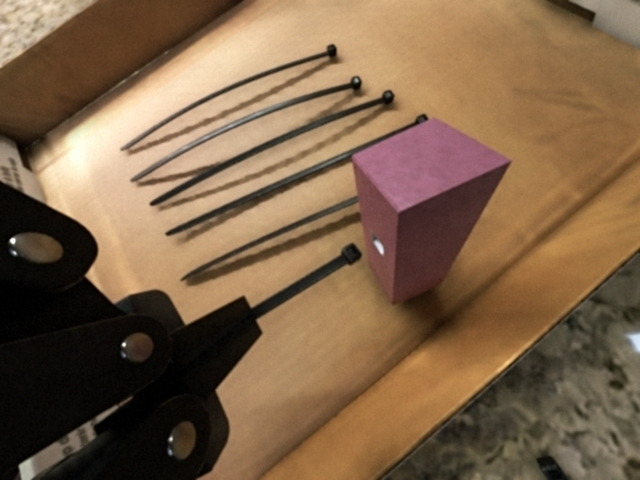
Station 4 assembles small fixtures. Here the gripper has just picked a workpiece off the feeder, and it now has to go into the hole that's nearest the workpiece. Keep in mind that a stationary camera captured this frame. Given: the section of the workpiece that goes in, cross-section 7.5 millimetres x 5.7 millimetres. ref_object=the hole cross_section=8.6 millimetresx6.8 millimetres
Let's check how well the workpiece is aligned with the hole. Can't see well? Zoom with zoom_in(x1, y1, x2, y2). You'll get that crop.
zoom_in(300, 180, 430, 310)
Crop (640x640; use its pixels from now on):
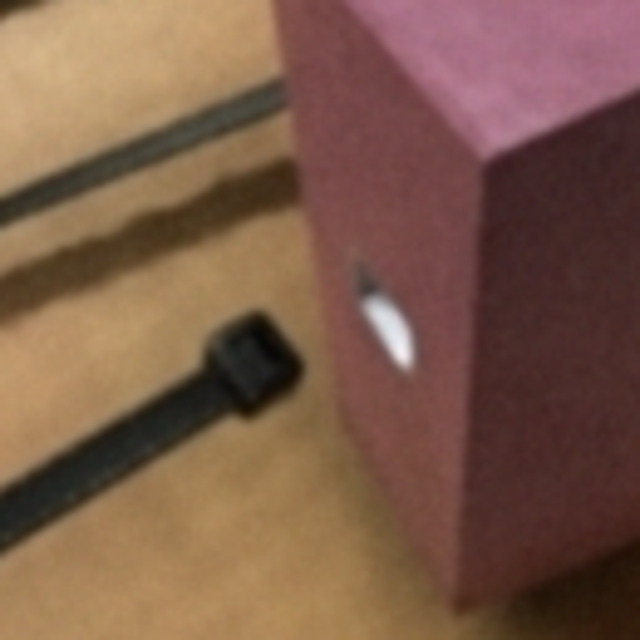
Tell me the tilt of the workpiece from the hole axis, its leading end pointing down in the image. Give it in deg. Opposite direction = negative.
-6
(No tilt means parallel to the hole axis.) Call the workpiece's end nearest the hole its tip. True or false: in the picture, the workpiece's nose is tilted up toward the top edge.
True
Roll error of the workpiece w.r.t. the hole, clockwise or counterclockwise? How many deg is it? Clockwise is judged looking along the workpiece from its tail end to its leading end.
clockwise, 13 degrees
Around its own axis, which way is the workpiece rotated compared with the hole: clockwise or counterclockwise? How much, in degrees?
clockwise, 13 degrees
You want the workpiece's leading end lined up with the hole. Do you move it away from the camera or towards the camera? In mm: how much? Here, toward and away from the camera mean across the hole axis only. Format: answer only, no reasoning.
towards, 7.6 mm
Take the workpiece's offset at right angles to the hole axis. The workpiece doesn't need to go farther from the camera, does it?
No, it doesn't.
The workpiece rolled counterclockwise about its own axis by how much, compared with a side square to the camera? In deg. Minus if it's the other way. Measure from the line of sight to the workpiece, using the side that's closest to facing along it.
+16
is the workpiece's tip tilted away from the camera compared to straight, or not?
yes
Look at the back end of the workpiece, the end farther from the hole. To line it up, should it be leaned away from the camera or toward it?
Away
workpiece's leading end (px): (285, 345)
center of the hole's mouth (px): (381, 313)
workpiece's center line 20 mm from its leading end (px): (82, 462)
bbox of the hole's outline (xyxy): [352, 249, 410, 377]
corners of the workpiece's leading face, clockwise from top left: (263, 299), (313, 368), (307, 390), (259, 323)
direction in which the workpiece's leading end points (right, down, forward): [0.87, -0.48, 0.14]
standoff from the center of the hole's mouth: 6.8 mm
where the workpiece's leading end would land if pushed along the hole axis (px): (358, 312)
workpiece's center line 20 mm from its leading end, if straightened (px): (72, 441)
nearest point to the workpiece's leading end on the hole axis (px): (301, 349)
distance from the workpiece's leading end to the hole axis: 7.7 mm
